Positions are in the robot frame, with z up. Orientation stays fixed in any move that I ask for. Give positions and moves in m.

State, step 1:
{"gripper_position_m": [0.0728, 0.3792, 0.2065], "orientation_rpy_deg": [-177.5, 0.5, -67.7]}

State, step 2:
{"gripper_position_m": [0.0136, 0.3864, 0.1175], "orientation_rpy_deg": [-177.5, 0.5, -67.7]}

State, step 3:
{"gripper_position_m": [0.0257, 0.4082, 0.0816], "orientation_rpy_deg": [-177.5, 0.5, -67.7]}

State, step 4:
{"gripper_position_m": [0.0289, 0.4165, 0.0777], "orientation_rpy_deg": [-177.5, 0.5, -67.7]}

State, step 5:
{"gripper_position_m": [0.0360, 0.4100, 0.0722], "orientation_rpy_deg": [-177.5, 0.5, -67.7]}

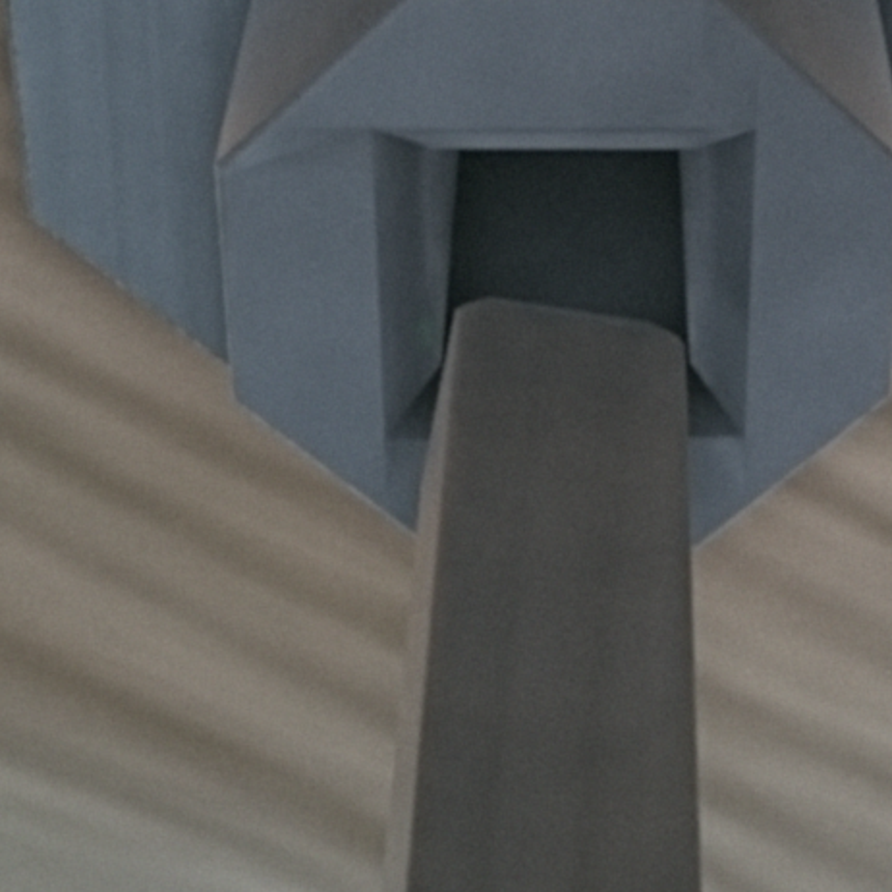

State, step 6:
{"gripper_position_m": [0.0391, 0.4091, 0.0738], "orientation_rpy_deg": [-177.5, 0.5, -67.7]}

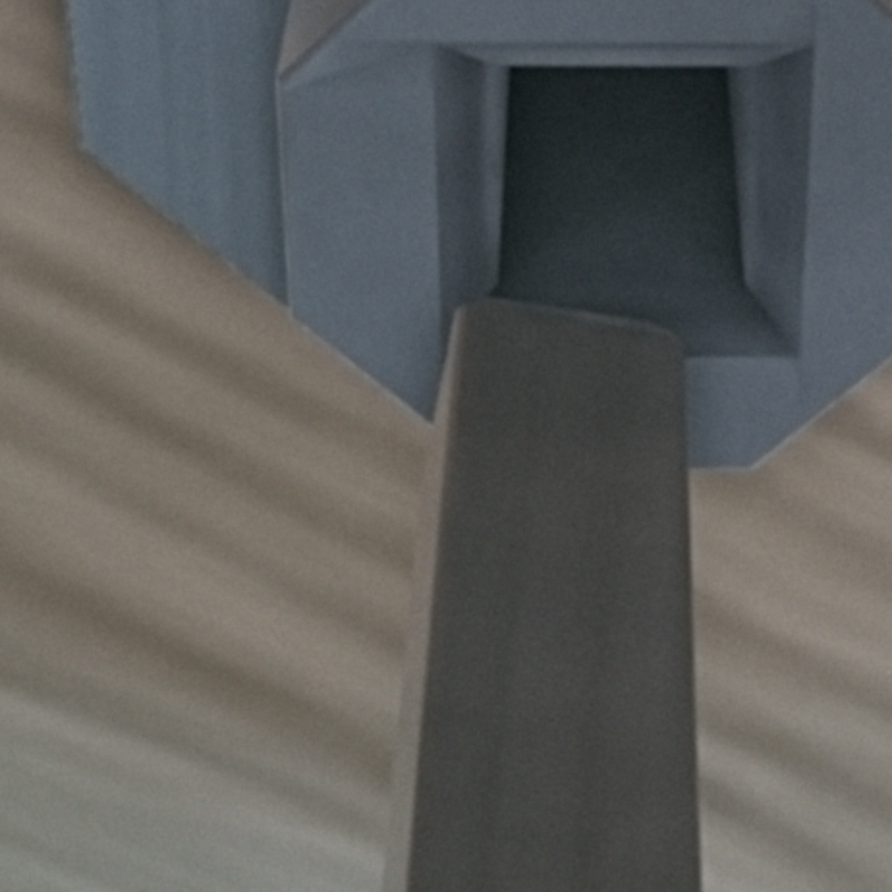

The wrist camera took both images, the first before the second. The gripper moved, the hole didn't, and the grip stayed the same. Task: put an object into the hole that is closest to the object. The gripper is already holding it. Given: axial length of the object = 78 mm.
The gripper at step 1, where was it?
[0.0728, 0.3792, 0.2065]
